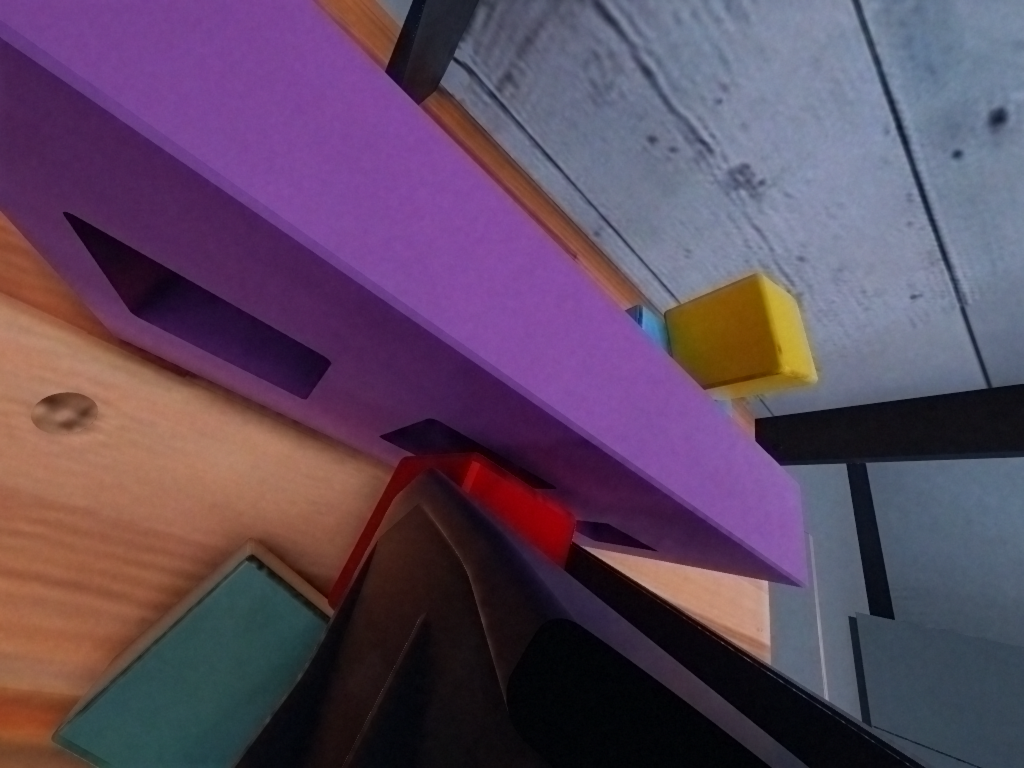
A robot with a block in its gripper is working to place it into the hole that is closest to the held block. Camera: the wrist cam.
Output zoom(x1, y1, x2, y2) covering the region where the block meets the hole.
zoom(310, 240, 780, 710)
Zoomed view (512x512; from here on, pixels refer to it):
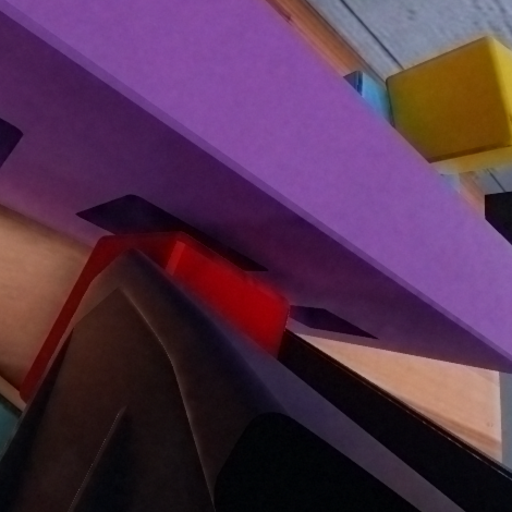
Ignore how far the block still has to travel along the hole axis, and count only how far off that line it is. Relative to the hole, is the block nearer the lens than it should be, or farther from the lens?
Nearer
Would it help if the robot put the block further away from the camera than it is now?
Yes
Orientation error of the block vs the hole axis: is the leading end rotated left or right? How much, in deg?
Right, 1 degree
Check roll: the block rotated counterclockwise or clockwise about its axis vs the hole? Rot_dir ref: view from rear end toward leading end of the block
Clockwise
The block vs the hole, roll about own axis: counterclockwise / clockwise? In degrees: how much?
Clockwise, 5 degrees
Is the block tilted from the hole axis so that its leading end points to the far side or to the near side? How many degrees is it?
Far side, 1 degree
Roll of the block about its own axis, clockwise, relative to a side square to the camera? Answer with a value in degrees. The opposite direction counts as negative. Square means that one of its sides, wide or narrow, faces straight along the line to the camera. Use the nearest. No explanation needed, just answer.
35
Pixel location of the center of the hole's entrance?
(165, 240)
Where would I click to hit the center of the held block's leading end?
(192, 265)
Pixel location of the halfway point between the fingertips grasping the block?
(184, 298)
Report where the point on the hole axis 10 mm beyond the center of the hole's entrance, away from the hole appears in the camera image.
(146, 289)
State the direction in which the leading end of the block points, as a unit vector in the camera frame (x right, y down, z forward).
[0.32, -0.81, 0.49]
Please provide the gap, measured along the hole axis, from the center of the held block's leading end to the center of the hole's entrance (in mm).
3 mm
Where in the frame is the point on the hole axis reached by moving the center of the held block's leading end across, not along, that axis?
(159, 255)
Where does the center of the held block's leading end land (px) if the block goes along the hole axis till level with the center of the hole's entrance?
(197, 250)
